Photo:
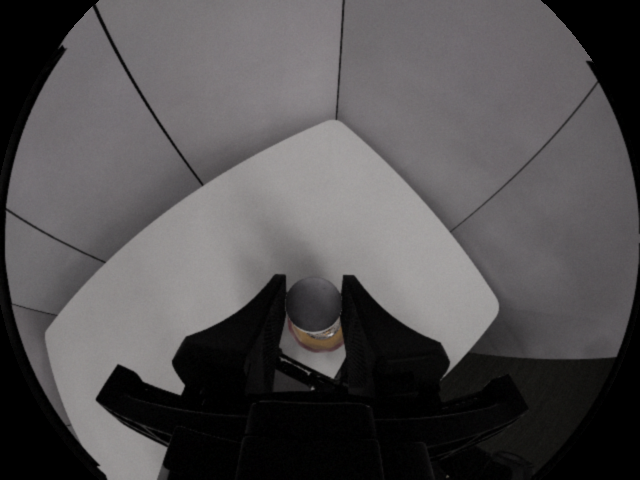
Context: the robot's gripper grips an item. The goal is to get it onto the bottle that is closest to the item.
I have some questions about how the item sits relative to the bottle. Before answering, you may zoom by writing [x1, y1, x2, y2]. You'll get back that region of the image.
[270, 260, 370, 360]
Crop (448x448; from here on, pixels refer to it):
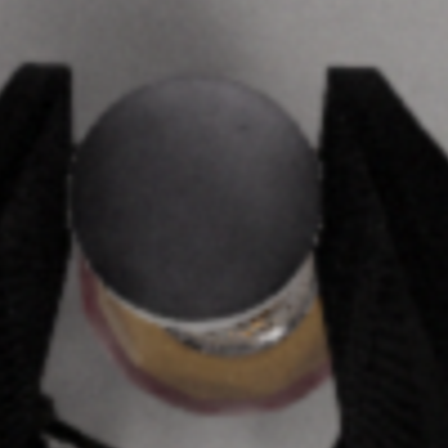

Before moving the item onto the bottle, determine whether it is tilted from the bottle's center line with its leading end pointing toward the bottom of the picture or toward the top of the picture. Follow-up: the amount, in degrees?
8° down

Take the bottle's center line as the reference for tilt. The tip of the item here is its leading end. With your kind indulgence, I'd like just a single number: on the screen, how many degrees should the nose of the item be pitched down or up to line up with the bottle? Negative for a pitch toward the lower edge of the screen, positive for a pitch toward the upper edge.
+8°

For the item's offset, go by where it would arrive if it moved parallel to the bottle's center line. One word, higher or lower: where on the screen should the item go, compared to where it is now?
lower

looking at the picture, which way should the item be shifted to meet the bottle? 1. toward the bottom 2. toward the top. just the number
1
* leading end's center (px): (197, 213)
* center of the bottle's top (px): (231, 262)
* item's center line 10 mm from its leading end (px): (195, 197)
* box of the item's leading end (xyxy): [80, 102, 316, 330]
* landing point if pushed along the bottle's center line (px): (202, 224)
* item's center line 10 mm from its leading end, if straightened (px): (195, 208)
